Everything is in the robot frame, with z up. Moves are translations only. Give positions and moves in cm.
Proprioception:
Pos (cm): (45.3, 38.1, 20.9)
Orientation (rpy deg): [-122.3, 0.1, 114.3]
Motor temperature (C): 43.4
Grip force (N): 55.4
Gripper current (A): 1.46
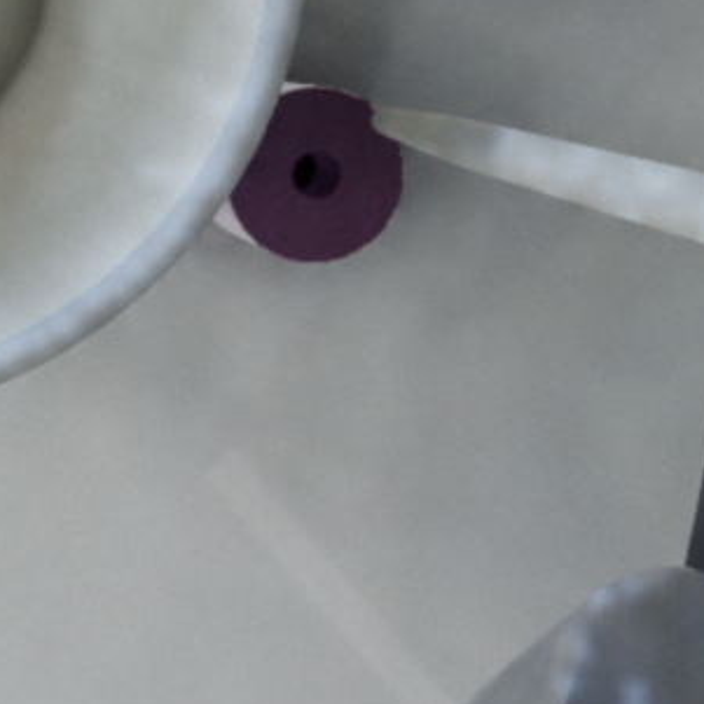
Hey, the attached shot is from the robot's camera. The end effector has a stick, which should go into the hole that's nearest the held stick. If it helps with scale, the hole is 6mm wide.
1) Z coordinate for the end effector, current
20.9 cm
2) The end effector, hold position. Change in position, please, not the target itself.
(0.0, 0.0, 0.0)
